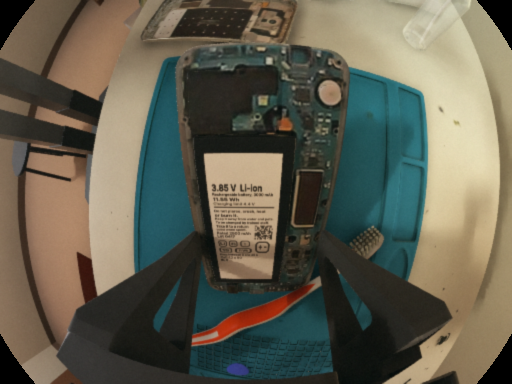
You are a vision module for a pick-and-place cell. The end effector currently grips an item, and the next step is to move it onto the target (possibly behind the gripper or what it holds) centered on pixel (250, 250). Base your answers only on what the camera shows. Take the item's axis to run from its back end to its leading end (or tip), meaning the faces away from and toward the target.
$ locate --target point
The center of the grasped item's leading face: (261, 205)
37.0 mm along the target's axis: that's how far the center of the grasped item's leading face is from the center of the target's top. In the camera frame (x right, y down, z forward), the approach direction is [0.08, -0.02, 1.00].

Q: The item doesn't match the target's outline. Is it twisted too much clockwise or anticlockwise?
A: anticlockwise
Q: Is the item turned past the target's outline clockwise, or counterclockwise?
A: counterclockwise
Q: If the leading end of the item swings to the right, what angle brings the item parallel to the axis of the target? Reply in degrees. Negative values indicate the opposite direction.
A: 5
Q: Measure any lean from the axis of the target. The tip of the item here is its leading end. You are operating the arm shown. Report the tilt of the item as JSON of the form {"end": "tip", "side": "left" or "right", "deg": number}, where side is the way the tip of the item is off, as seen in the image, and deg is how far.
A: {"end": "tip", "side": "left", "deg": 5}
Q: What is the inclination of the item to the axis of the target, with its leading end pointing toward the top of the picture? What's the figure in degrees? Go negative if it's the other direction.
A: 28
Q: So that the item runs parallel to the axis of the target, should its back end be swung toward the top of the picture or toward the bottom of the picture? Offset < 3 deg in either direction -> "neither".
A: up
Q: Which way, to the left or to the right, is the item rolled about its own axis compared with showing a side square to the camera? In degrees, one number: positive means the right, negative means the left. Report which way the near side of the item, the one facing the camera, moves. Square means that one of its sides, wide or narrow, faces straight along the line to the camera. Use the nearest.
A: 4
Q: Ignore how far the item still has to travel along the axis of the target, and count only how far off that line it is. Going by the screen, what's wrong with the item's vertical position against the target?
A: It's high
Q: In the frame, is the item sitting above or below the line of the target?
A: Above
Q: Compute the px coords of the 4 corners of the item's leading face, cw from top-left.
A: (176, 49), (349, 54), (305, 287), (210, 288)
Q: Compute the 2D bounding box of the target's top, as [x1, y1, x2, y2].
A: [149, 62, 385, 381]
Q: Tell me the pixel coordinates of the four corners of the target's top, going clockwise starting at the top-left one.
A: (168, 62), (385, 83), (322, 381), (149, 350)
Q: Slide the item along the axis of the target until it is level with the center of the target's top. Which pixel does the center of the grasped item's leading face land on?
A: (264, 200)
